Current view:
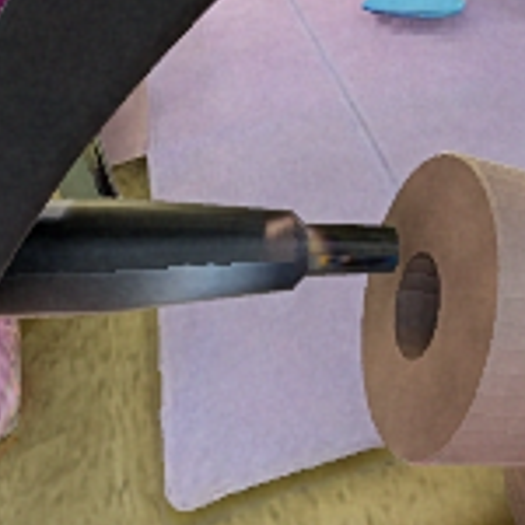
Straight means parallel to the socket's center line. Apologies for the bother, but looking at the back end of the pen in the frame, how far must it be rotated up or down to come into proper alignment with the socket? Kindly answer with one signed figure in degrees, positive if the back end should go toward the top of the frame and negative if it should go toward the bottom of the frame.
+8°

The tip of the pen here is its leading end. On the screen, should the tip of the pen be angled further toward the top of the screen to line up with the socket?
No

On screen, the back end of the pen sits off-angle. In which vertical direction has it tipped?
Down

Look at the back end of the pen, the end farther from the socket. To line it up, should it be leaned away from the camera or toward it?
Toward it

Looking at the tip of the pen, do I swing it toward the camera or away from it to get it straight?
Away

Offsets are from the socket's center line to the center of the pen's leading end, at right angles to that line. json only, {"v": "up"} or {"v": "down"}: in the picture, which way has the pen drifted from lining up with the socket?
{"v": "up"}

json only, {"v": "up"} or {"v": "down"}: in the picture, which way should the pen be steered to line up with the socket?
{"v": "down"}

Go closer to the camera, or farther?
Farther.

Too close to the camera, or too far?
Too close.
